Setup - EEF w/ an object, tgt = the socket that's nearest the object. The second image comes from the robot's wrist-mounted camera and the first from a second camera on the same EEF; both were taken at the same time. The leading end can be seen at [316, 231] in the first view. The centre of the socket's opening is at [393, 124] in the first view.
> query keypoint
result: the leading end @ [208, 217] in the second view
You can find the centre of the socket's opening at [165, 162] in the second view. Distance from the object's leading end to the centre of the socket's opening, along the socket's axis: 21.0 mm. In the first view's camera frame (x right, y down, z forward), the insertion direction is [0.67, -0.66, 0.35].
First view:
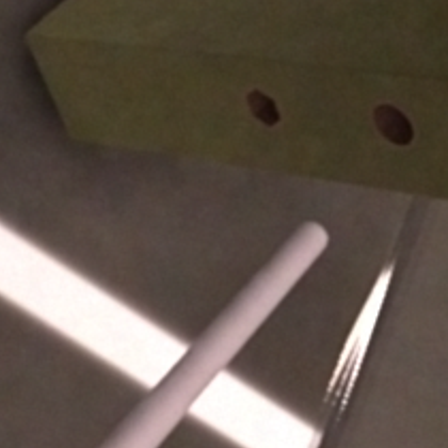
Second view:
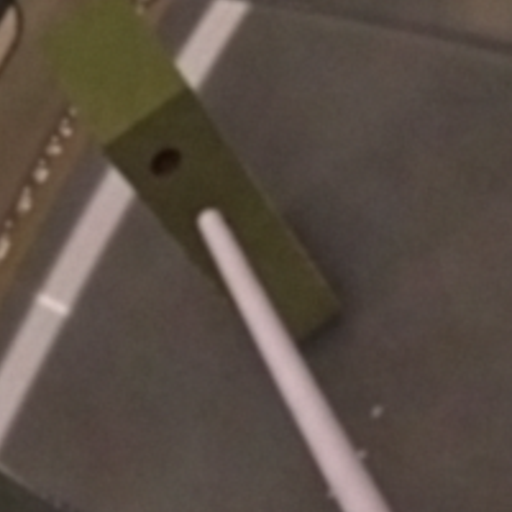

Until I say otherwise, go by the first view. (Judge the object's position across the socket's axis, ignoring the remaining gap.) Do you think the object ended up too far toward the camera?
Yes
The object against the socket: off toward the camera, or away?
toward the camera
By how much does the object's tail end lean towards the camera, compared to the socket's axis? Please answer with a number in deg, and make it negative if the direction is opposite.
9
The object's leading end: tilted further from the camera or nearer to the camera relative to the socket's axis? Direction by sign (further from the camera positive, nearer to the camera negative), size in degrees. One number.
9
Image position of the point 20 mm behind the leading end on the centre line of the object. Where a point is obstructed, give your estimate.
[234, 325]
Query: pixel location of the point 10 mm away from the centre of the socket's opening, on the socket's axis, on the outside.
[346, 169]
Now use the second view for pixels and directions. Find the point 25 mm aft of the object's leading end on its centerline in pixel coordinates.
[254, 304]
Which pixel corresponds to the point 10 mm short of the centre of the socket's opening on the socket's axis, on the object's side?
[186, 194]
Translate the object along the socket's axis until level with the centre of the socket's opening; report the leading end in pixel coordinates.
[163, 147]
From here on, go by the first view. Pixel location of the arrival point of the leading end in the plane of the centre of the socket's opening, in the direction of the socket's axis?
[415, 135]
